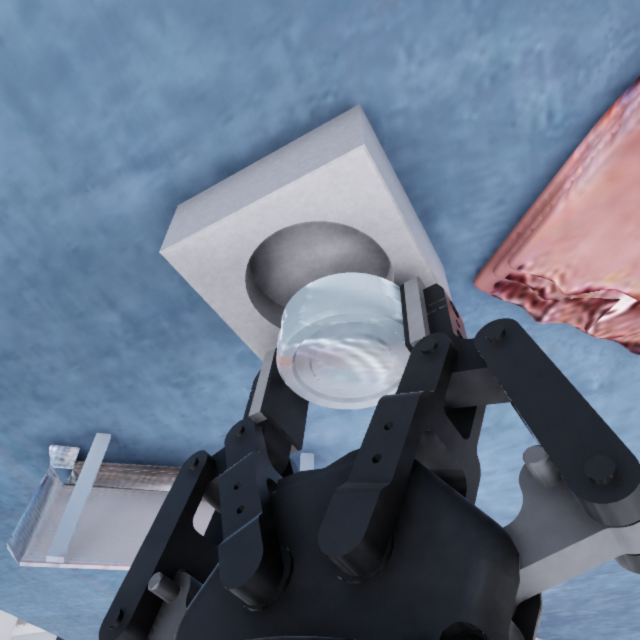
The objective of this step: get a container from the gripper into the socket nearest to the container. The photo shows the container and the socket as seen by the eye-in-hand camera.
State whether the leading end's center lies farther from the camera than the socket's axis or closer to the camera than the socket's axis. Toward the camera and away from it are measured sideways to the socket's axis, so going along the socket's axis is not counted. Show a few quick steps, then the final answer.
Leading end at x=348, y=322, socket at x=319, y=284
Gap along the axis ≈ 2.2 mm
Pushed straight in, it lands at x=348, y=318
Its miss has a component of 33.9 px farther from the camera
Scale that way ≈ 2.03 px/mm
Offset = 33.9 / 2.03 = 16.7 mm
=> farther
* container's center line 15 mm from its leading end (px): x=350, y=351
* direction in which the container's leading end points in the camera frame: [-0.02, -0.69, 0.73]
